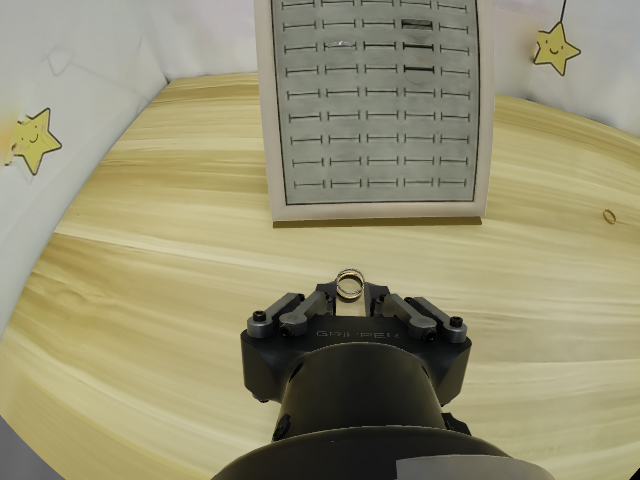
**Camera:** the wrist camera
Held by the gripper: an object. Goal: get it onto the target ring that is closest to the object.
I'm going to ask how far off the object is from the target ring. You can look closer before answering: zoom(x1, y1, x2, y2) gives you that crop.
zoom(300, 220, 400, 320)
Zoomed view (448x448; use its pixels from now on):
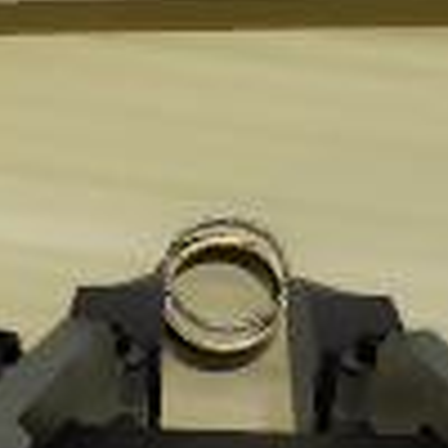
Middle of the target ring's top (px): [225, 290]
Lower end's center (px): [225, 277]
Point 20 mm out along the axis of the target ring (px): [228, 232]
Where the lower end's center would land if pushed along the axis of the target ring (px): [224, 290]
